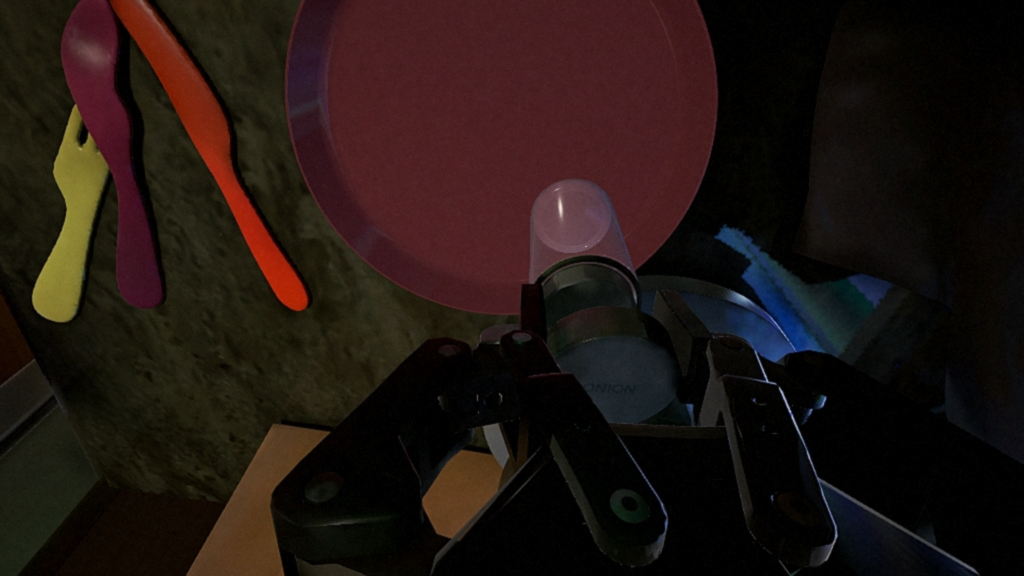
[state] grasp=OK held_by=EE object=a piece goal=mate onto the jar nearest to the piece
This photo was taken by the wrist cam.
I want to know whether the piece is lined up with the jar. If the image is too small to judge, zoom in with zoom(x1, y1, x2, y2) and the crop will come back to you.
zoom(450, 190, 700, 440)
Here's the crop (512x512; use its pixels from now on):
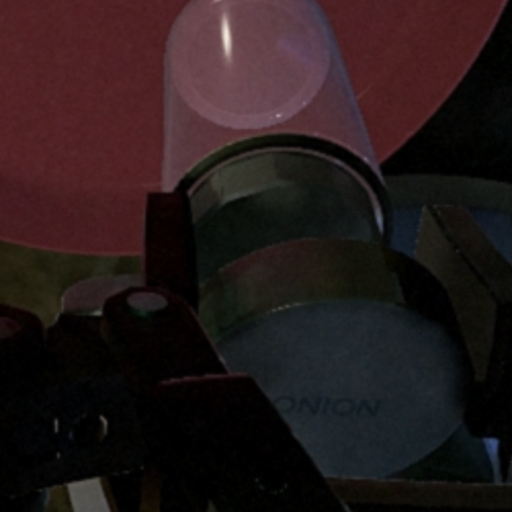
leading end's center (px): [312, 340]
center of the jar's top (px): [281, 267]
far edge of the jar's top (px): [294, 344]
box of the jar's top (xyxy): [177, 180, 386, 346]
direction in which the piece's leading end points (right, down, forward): [0.01, -0.63, 0.78]
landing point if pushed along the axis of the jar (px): [296, 251]
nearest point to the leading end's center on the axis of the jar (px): [294, 356]
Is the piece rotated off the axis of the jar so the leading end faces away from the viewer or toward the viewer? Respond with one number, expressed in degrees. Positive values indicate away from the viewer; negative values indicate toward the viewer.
-5
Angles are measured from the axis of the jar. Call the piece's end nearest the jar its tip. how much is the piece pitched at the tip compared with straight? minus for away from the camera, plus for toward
+5°
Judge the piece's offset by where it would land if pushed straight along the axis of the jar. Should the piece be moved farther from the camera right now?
Yes
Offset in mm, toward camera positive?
2.9 mm
